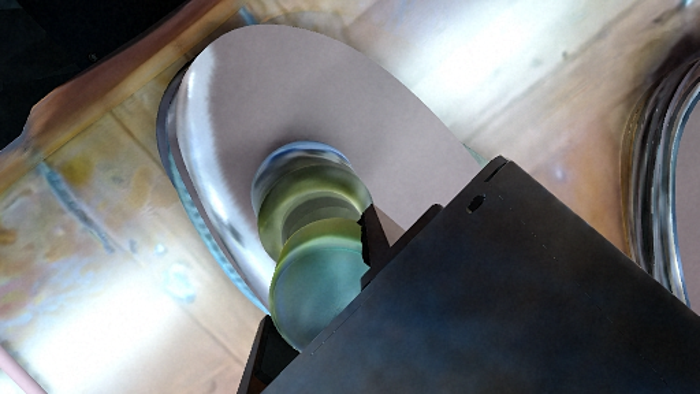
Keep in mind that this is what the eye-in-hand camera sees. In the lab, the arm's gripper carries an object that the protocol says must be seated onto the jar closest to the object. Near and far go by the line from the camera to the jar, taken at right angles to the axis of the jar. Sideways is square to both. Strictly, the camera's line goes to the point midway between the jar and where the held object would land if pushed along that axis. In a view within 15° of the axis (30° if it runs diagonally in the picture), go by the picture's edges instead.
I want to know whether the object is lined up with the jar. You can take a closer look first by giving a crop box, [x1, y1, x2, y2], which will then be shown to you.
[190, 134, 450, 394]
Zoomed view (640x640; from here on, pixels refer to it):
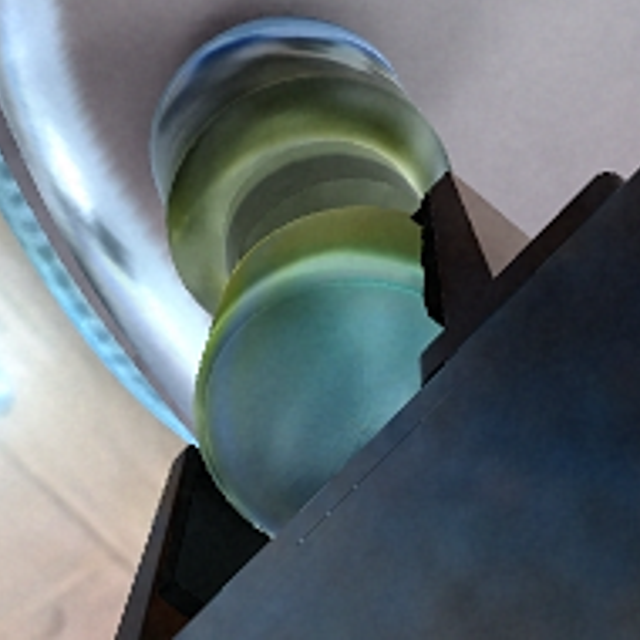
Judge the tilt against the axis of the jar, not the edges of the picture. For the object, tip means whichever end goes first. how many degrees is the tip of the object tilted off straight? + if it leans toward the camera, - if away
-8°
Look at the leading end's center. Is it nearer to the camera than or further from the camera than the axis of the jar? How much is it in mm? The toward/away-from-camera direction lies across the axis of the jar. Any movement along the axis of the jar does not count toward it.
Nearer, 2.2 mm
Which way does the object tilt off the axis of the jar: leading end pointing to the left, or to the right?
Right
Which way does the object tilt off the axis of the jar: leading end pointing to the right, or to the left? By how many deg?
Right, 12°
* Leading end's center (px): (370, 353)
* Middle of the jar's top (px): (343, 282)
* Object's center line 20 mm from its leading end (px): (364, 415)
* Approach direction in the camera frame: [-0.22, -0.33, 0.92]
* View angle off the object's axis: 25°
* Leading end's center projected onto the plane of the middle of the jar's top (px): (335, 273)
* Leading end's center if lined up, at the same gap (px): (379, 363)
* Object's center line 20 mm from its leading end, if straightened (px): (400, 421)
